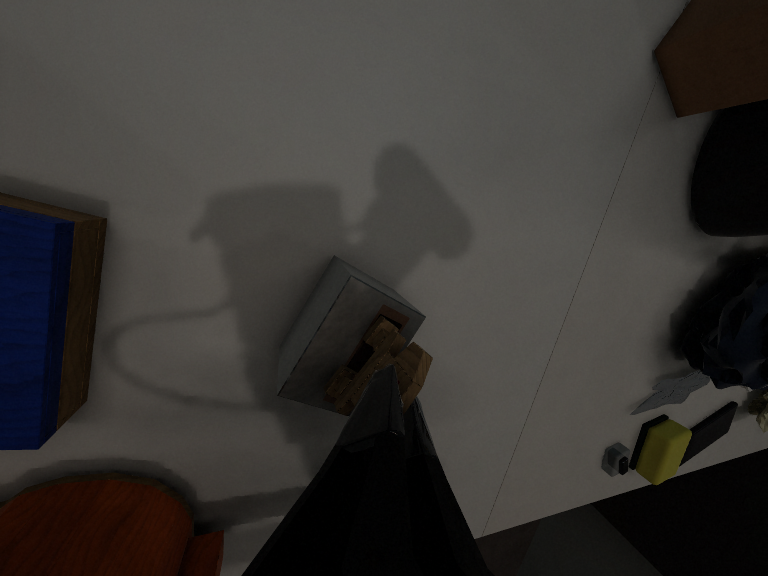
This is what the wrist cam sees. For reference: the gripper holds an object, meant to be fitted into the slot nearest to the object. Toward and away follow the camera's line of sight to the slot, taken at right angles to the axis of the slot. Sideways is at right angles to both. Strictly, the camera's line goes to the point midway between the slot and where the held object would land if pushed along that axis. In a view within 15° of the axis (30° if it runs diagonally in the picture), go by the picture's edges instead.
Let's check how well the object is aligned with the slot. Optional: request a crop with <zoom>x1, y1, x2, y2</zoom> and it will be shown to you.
<zoom>270, 260, 470, 460</zoom>
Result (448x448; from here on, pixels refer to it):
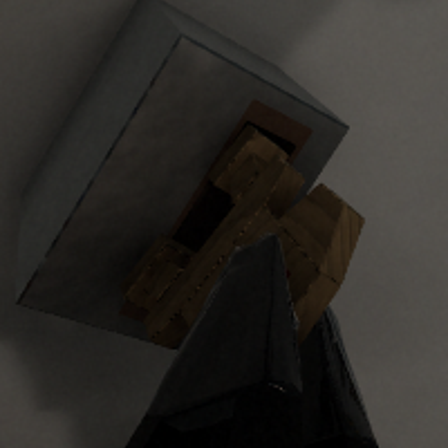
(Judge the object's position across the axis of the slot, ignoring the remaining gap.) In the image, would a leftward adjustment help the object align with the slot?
No
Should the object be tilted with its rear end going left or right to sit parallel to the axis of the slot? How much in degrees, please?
left, 4°
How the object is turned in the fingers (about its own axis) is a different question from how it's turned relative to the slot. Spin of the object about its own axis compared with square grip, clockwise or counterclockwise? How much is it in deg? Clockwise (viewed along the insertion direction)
counterclockwise, 1°
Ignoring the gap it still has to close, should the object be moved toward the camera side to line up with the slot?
No
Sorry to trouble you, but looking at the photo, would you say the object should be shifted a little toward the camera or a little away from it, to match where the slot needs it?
away
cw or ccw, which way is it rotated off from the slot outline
cw
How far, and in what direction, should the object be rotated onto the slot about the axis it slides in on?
9 degrees counterclockwise
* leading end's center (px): (201, 214)
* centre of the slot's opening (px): (216, 221)
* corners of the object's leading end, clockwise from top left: (248, 123), (280, 147), (156, 304), (118, 285)
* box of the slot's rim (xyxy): [134, 119, 297, 315]
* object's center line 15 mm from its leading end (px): (224, 250)
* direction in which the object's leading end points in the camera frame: [-0.39, -0.26, 0.88]
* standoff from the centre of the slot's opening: 3 mm
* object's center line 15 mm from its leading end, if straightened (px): (219, 253)
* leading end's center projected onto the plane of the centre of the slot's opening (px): (197, 207)
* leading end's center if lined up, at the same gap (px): (220, 229)
